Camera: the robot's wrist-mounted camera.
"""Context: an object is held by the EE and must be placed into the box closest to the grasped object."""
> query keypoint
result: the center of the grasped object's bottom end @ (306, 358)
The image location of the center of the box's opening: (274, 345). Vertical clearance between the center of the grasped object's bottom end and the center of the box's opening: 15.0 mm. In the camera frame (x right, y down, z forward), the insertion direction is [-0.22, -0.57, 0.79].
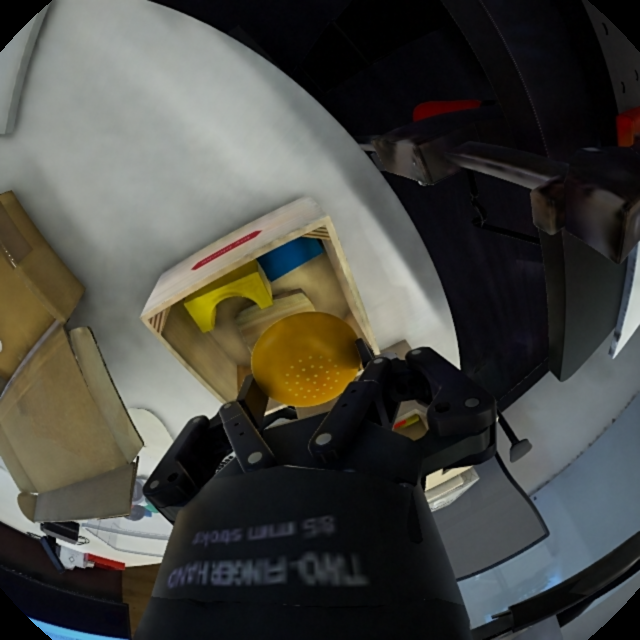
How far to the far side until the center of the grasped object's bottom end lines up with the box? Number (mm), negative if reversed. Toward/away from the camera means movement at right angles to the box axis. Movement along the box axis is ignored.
-3.9
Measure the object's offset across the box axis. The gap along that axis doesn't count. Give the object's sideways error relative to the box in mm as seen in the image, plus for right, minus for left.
+18.6 mm
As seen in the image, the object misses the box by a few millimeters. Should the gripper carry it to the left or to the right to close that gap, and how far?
To the left, 18.6 mm
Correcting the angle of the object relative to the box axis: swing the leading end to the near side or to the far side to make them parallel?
Near side
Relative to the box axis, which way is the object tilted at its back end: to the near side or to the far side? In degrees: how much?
7° to the near side
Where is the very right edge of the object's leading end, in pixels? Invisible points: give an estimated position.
(357, 346)
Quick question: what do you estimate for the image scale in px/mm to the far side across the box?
1.1
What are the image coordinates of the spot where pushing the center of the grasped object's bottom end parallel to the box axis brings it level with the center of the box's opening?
(302, 343)
